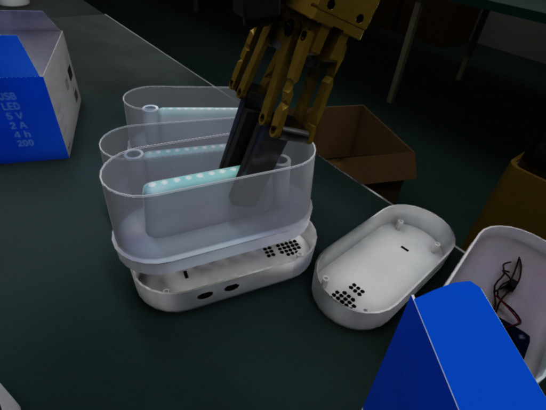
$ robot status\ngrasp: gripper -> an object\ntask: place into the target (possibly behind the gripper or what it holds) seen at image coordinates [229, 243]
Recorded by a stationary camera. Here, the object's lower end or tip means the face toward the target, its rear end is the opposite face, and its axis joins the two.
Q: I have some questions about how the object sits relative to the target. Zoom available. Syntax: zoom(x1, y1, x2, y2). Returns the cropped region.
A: zoom(80, 80, 410, 410)
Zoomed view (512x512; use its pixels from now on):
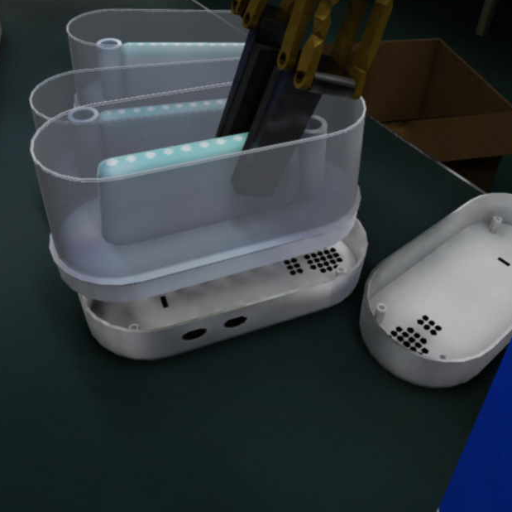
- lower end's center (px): (216, 227)
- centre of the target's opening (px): (232, 254)
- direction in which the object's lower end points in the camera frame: [-0.06, 0.78, 0.63]
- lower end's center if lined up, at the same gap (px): (232, 226)
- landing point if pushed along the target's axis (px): (217, 256)
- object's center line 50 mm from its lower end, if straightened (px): (215, 159)

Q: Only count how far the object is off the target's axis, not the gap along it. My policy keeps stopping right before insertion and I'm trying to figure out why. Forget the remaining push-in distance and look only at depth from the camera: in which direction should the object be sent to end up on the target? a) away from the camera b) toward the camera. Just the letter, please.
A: a

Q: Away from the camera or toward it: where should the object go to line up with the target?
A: Away from it

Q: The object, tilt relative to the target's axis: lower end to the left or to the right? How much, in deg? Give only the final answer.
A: right, 1 degree

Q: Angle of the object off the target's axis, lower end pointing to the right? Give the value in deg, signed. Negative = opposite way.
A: 1
